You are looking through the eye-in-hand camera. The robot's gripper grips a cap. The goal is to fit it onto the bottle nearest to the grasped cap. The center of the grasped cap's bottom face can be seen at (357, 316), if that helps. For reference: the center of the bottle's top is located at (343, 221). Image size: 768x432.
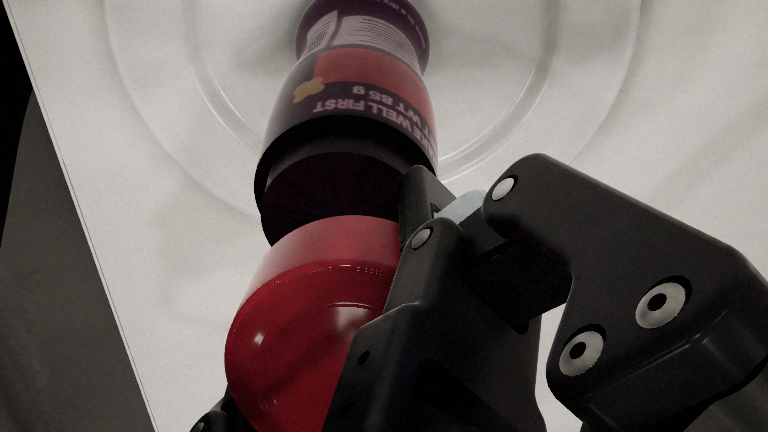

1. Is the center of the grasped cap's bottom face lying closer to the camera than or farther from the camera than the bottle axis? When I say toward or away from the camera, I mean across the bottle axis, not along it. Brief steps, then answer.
Leading end at (357, 316), bottle at (343, 221)
Gap along the axis ≈ 31.0 mm
Pushed straight on, it lands at (363, 230)
Its miss has a component of 6.3 px farther from the camera
Scale that way ≈ 3.09 px/mm
Offset = 6.3 / 3.09 = 2.0 mm
So: farther
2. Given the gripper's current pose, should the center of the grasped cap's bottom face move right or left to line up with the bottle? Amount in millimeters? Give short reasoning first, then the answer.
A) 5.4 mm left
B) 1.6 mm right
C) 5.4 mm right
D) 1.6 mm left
Leading end at (357, 316), bottle at (343, 221)
Gap along the axis ≈ 31.0 mm
Pushed straight on, it lands at (363, 230)
Its miss has a component of 21.2 px right
Scale that way ≈ 3.93 px/mm
Offset = 21.2 / 3.93 = 5.4 mm
So: A
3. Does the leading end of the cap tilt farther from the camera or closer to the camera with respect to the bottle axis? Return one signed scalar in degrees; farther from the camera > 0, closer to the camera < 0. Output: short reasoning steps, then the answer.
Leading end at (357, 316)
10 mm back along its center line: (354, 341)
If it were straight, that would be at (355, 350)
The difference has a component of 7.4 px closer to the camera
At about 3.27 px/mm, that's 7.4 / 3.27 = 2.3 mm
Its back end leans asin(2.3 / 10) = 13° that way, so its leading end points farther from the camera
So: 13
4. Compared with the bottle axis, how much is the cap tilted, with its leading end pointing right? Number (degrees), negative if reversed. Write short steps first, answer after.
Leading end at (357, 316)
10 mm back along its center line: (354, 341)
If it were straight, that would be at (355, 350)
The difference has a component of 2.0 px left
At about 4.74 px/mm, that's 2.0 / 4.74 = 0.4 mm
Its back end leans asin(0.4 / 10) = 2° that way, so its leading end points right
So: 2
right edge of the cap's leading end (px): (468, 328)
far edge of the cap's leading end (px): (347, 406)
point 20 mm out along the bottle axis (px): (337, 274)
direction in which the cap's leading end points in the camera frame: [0.04, -0.41, 0.91]
